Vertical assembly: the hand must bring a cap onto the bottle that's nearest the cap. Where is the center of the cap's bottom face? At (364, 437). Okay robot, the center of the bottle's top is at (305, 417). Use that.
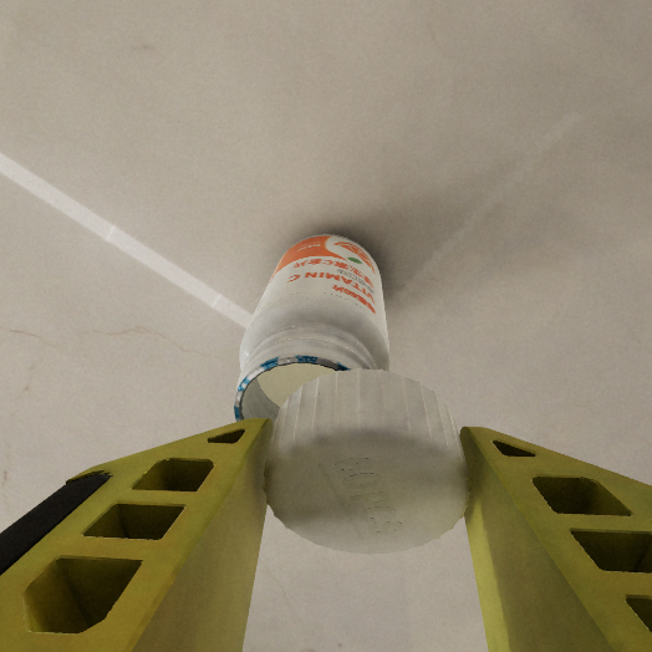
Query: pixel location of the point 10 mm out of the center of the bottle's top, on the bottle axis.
(300, 450)

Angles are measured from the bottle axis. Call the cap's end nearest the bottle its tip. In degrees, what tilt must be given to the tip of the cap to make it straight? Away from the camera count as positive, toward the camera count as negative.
+3°

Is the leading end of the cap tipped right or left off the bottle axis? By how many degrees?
Left, 1 deg

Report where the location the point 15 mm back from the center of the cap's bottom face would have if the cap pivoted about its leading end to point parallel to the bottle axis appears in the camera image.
(364, 495)

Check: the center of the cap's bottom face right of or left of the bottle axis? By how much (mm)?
Right, 14.1 mm

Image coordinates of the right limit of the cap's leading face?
(455, 445)

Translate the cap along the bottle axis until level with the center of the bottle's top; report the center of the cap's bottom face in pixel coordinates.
(363, 424)

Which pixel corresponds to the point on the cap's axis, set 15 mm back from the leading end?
(365, 498)
